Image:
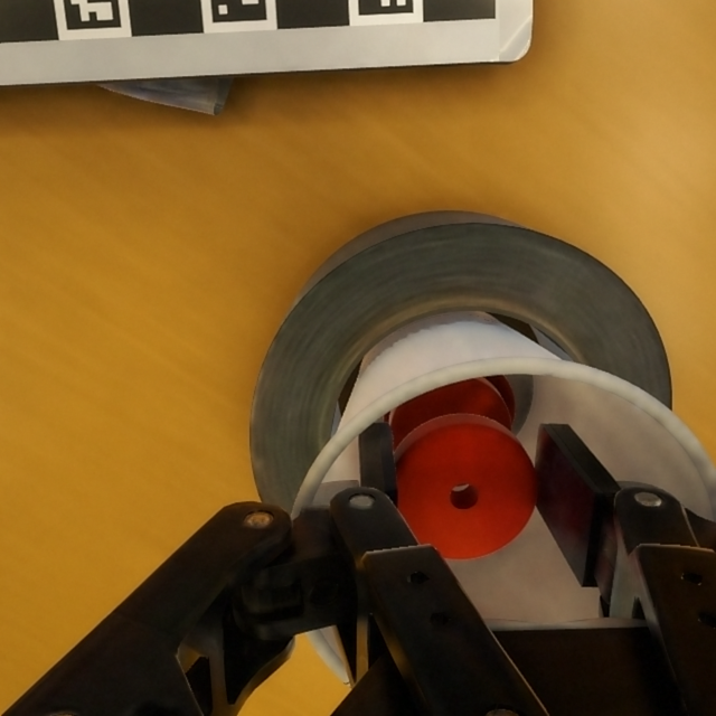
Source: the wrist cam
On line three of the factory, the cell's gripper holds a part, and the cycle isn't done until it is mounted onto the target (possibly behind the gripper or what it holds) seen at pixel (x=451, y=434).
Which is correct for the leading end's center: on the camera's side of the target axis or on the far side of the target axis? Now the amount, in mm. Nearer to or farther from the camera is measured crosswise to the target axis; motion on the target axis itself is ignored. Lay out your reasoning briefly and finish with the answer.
Leading end at [457, 478], target at [451, 434]
Gap along the axis ≈ 29.9 mm
Pushed straight on, it lands at [442, 431]
Its miss has a component of 6.2 px towards the camera
Scale that way ≈ 3.03 px/mm
Offset = 6.2 / 3.03 = 2.0 mm
=> camera's side, 2.0 mm
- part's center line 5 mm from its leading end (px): [460, 487]
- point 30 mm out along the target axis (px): [467, 482]
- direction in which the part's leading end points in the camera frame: [-0.02, -0.28, 0.96]
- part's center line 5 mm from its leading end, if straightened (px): [460, 487]
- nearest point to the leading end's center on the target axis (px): [467, 482]
